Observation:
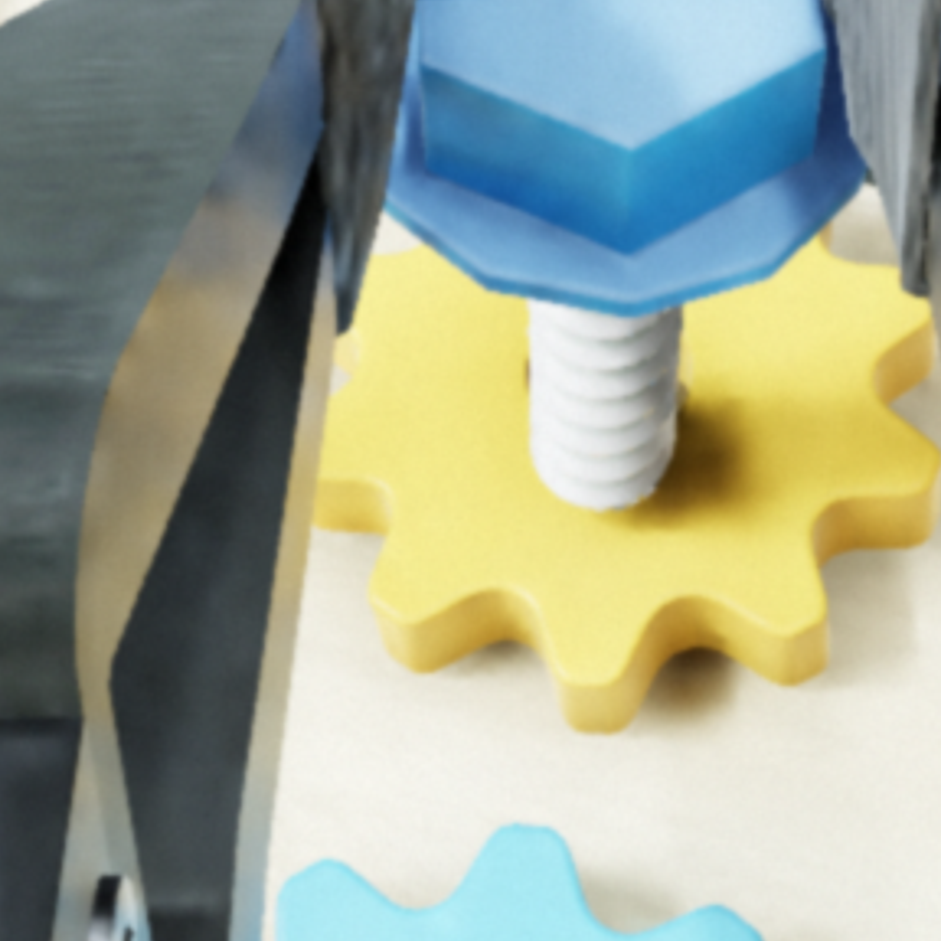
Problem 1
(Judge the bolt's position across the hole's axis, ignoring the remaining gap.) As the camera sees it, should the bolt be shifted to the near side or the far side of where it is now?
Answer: the far side
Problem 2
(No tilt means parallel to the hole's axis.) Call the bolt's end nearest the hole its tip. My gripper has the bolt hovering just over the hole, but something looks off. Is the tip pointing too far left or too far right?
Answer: Too far left.
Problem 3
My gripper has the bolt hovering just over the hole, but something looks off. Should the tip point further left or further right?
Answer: Further right.
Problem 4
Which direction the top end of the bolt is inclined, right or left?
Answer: It is inclined to the right.
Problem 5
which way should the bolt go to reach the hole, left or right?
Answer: right
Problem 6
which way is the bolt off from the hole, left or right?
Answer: left
